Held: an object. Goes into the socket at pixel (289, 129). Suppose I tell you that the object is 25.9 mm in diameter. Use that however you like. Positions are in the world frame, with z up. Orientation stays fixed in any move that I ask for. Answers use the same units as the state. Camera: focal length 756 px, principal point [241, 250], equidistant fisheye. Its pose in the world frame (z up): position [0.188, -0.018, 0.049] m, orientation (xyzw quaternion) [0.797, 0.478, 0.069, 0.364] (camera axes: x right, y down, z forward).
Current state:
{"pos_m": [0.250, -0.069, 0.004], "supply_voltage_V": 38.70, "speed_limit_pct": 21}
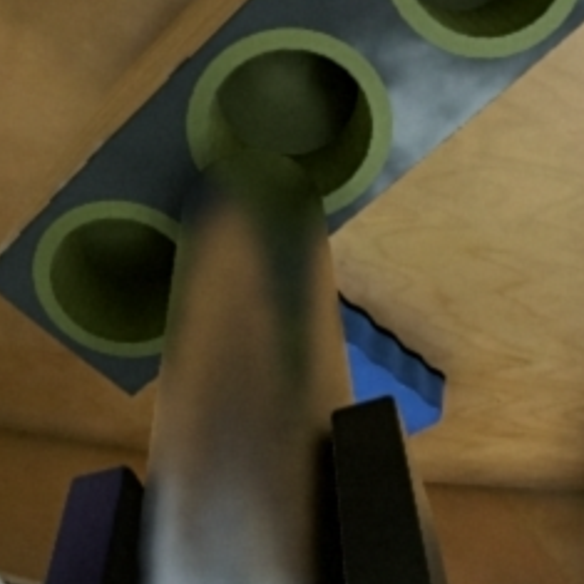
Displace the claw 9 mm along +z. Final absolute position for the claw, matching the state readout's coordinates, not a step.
[0.250, -0.069, 0.013]
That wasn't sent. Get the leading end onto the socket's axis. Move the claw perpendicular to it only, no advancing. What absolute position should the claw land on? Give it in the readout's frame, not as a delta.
[0.241, -0.056, 0.000]
